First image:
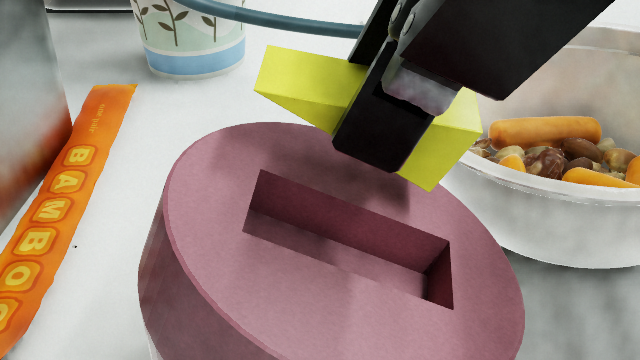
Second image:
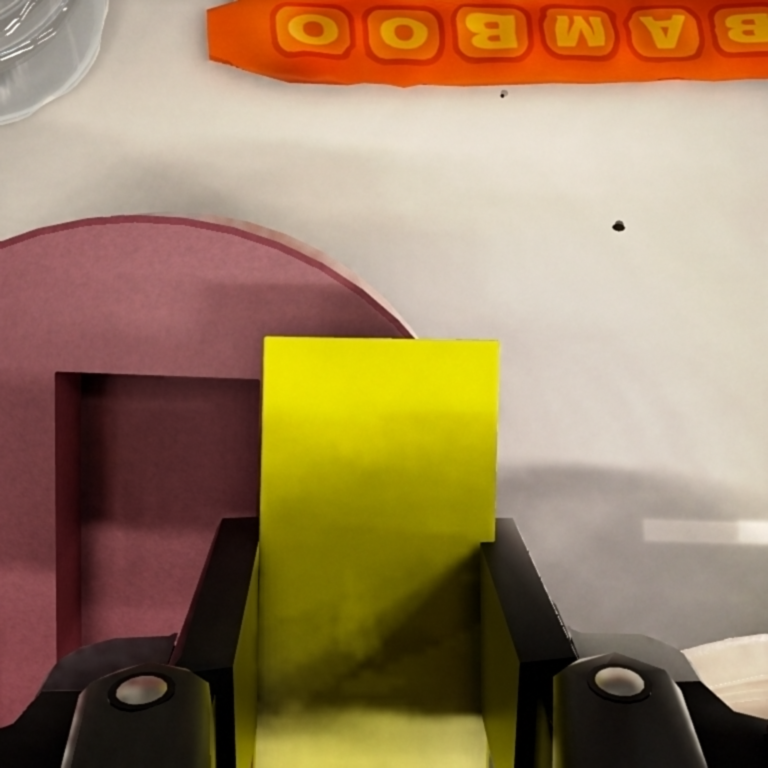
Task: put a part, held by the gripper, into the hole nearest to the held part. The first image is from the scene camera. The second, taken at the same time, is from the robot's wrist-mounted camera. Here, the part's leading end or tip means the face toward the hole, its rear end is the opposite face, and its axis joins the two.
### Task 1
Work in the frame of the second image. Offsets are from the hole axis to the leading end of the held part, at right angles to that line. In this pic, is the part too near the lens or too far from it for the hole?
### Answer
Too near

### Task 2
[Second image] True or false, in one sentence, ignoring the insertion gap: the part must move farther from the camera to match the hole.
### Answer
True, it must move farther from the camera.

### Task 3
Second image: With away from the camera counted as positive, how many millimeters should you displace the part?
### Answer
15.9 mm

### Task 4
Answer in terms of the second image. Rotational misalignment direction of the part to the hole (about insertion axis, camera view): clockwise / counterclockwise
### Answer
counterclockwise

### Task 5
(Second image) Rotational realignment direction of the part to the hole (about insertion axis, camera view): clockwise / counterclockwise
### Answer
clockwise

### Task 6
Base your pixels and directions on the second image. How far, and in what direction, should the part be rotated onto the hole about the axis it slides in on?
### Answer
2 degrees clockwise

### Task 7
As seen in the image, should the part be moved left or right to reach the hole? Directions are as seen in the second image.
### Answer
Left

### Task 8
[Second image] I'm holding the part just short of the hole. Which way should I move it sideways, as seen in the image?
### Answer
Left.

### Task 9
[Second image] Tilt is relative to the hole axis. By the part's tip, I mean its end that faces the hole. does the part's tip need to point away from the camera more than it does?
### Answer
yes

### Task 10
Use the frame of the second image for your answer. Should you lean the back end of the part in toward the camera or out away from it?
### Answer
toward
